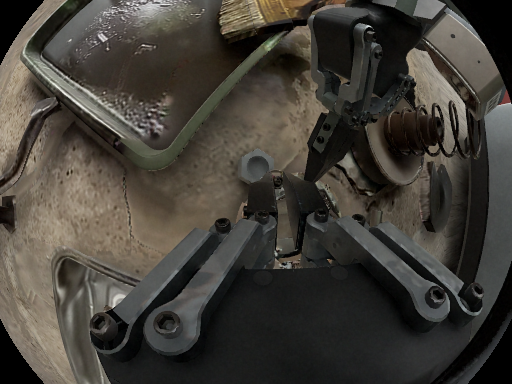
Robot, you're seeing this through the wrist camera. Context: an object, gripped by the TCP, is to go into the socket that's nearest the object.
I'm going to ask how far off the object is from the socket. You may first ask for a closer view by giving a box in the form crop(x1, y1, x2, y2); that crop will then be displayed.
crop(210, 120, 310, 220)
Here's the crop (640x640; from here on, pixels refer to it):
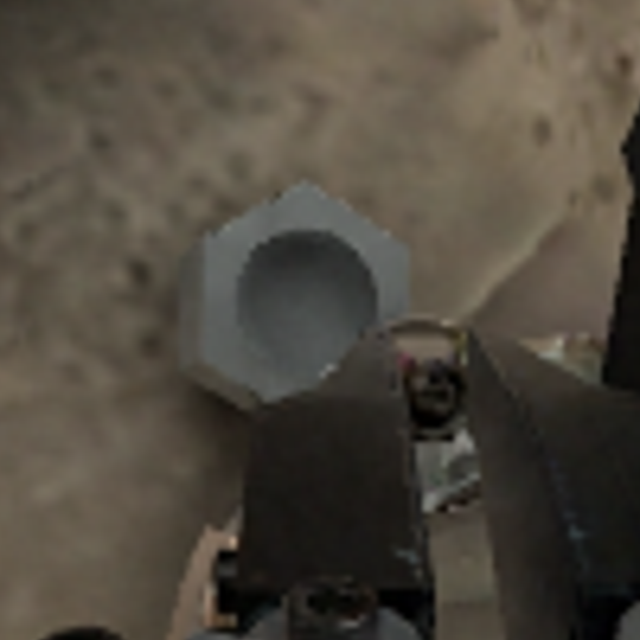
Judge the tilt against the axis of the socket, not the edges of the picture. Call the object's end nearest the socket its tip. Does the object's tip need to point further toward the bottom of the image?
Yes
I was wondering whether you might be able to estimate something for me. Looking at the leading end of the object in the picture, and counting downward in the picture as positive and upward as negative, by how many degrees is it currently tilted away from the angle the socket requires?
-16.0°
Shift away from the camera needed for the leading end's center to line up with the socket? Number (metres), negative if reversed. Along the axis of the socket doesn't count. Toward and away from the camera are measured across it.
-0.004
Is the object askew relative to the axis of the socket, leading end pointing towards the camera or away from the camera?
Away
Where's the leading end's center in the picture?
[416, 377]
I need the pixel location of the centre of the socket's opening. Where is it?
[307, 301]
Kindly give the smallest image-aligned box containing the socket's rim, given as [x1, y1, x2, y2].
[235, 229, 377, 375]
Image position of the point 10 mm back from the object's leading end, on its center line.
[431, 405]
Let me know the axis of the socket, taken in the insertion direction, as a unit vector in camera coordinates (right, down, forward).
[-0.24, -0.02, 0.97]
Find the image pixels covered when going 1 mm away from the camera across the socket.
7.6
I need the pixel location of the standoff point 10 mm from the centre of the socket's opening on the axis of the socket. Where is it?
[328, 293]
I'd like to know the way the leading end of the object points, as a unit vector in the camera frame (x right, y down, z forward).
[-0.06, -0.35, 0.94]
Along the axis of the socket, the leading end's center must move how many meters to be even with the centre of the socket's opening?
Hard to tell from this far: probably 0.015 to 0.032 m. A closer look would help.
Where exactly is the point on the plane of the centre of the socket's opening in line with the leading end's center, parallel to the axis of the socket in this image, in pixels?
[357, 385]
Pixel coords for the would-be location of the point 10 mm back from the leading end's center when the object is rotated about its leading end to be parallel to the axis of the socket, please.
[448, 373]
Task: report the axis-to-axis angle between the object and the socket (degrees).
21.5
